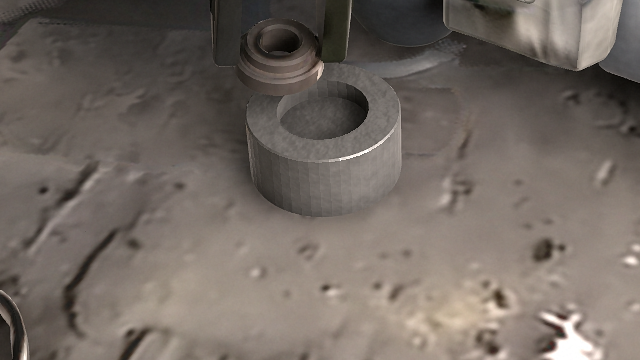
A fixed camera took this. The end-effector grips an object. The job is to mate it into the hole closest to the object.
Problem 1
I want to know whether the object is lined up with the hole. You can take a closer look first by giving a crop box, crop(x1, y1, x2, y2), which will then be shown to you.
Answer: crop(120, 0, 420, 300)
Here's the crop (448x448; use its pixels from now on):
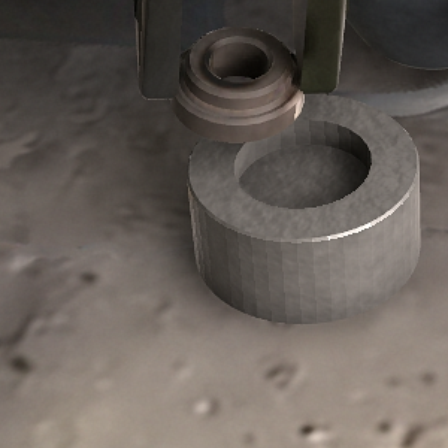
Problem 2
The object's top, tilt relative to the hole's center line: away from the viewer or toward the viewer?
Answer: Toward
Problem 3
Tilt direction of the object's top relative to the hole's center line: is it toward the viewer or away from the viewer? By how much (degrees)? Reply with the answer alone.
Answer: 6° toward
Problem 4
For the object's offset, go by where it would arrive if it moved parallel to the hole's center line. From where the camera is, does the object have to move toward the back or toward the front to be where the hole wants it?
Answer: front
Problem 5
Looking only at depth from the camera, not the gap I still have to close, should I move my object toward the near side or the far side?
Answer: Toward the near side.
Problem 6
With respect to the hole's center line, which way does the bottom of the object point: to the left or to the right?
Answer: Left
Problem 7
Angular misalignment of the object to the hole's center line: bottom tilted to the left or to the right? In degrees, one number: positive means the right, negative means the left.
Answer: -5
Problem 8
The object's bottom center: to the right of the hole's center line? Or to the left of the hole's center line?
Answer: Left
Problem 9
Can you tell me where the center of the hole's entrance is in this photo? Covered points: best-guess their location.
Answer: [302, 163]
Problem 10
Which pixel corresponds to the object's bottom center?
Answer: [237, 99]
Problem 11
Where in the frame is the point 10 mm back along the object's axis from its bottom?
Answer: [238, 58]
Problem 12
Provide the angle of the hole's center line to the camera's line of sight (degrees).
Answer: 51
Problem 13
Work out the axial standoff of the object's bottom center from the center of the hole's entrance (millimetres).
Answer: 9.1
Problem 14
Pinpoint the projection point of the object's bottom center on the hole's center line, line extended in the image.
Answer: [300, 124]
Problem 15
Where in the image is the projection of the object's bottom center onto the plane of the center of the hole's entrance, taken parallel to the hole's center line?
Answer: [240, 137]
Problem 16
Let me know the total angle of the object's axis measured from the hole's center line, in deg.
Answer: 8
